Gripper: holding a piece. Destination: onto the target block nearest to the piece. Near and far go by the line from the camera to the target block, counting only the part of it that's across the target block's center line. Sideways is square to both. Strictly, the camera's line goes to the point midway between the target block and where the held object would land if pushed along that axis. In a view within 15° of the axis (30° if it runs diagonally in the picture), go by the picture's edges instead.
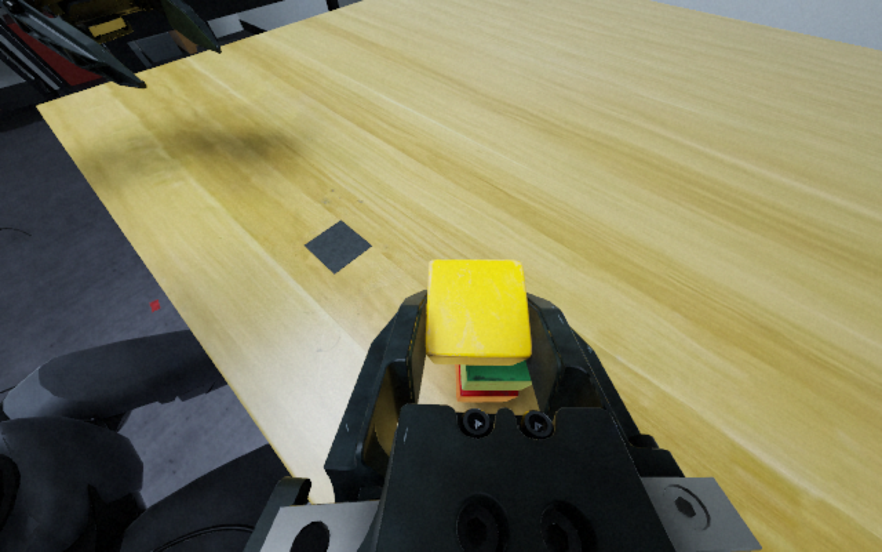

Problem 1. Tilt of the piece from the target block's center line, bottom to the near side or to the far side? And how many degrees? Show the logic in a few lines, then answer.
If it were straight, the piece would be seen about 21° from end-on
It's seen about 13° from end-on
Its upper end leans 21 - 13 = 8° to the near side, so its bottom points to the far side
Final answer: far side, 8°

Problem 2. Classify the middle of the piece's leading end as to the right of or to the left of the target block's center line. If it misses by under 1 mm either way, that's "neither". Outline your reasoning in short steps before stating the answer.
Bottom at (471, 325), target block at (499, 344)
Gap along the axis ≈ 16.2 mm
Pushed straight on, it lands at (468, 335)
Its miss has a component of 32.3 px left
Scale that way ≈ 1.77 px/mm
Offset = 32.3 / 1.77 = 18.2 mm
Final answer: left

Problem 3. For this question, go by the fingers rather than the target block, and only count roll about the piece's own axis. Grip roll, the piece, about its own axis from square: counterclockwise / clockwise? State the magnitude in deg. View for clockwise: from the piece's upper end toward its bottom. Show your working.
Across its bottom, its midline runs from (433, 325) to (508, 326)
Square in the fingers, that would run from (433, 324) to (508, 327)
So it's rolled about 1° counterclockwise
Final answer: counterclockwise, 1°
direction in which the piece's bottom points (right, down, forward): [0.04, 0.39, 0.92]
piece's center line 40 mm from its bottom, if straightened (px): (481, 291)
